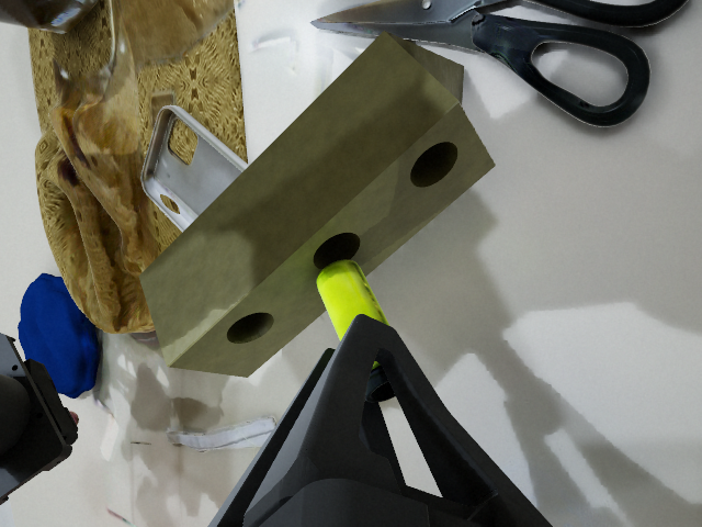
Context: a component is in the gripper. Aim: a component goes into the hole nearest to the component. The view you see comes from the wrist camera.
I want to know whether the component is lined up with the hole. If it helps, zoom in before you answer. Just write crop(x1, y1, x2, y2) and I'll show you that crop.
crop(220, 180, 470, 430)
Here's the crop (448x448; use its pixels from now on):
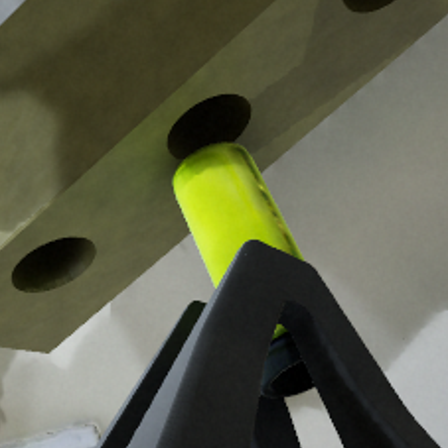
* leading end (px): (209, 167)
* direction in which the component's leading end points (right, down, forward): [-0.37, -0.74, 0.56]
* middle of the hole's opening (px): (209, 128)
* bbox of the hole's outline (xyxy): [166, 94, 251, 160]
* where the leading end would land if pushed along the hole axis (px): (204, 159)
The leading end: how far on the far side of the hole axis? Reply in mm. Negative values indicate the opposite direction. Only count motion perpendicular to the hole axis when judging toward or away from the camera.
9.0
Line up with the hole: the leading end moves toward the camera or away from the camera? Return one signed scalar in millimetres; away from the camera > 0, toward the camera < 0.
-9.0
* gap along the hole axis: 2.2 mm
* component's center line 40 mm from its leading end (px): (288, 334)
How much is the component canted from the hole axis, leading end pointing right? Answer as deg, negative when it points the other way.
5
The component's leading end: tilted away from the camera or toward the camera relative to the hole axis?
away
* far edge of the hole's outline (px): (222, 149)
